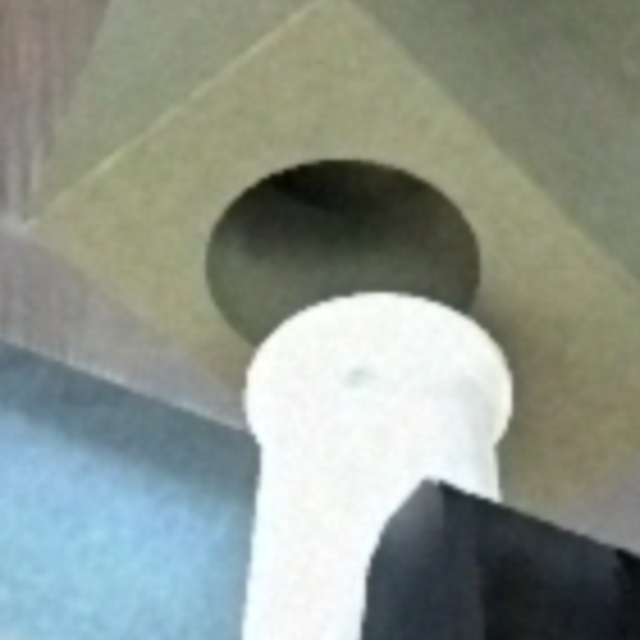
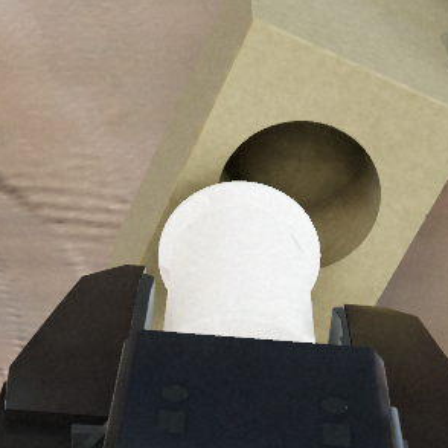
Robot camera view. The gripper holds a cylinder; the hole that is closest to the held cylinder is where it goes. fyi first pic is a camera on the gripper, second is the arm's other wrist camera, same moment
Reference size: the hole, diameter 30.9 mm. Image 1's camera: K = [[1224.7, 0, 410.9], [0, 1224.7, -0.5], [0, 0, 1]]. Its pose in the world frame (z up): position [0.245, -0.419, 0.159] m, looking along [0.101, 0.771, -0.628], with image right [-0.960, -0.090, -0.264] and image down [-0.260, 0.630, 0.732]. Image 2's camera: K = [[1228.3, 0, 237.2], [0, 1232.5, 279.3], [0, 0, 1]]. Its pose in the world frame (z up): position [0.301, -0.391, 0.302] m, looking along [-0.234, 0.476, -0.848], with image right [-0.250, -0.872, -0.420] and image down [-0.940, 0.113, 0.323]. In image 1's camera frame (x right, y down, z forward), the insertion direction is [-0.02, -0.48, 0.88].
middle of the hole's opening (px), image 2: (298, 198)
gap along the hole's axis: 4.3 mm
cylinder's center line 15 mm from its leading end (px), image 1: (378, 502)
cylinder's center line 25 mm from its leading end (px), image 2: (238, 321)
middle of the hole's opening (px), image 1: (343, 271)
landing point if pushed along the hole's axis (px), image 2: (239, 244)
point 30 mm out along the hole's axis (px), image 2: (308, 272)
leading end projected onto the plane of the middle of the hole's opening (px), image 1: (379, 363)
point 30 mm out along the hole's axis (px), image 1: (334, 494)
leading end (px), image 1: (379, 391)
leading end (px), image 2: (239, 254)

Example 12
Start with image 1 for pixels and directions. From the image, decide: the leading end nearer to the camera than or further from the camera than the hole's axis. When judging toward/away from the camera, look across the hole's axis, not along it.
further

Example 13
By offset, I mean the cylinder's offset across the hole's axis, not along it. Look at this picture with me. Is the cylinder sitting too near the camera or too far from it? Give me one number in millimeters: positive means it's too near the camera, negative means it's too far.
-14.1 mm

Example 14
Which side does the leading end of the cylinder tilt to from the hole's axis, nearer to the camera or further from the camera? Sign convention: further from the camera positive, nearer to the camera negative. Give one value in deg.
-1
